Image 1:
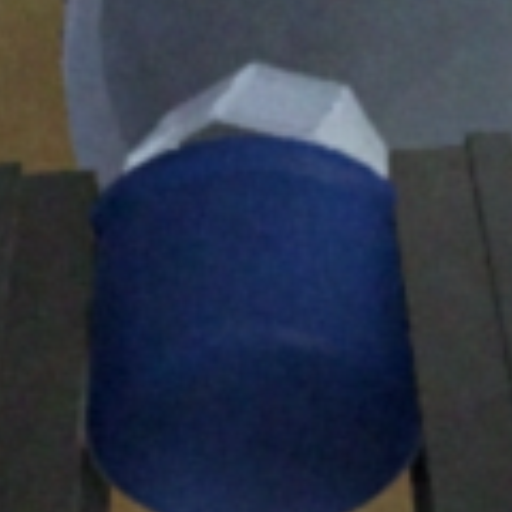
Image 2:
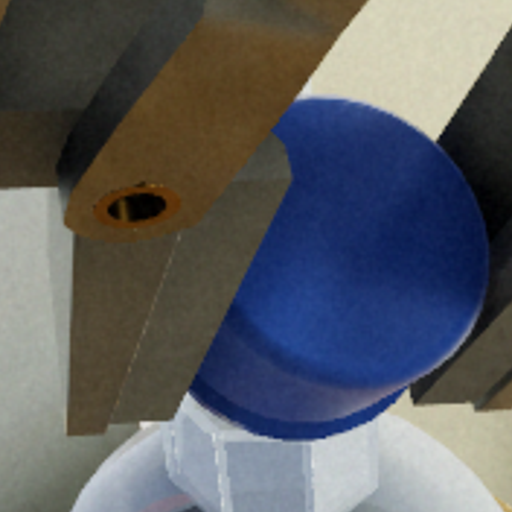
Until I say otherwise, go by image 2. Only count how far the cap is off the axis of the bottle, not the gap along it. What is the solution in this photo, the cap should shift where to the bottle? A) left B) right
A

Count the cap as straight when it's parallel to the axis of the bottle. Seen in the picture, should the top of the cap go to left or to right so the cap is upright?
left

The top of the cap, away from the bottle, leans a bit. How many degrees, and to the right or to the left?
16° to the right

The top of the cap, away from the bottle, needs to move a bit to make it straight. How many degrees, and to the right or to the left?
16° to the left

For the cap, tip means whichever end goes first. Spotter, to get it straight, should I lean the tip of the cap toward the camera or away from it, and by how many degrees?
Toward the camera, 27°

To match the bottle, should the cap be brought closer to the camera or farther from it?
Closer

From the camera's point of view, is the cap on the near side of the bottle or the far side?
The far side.
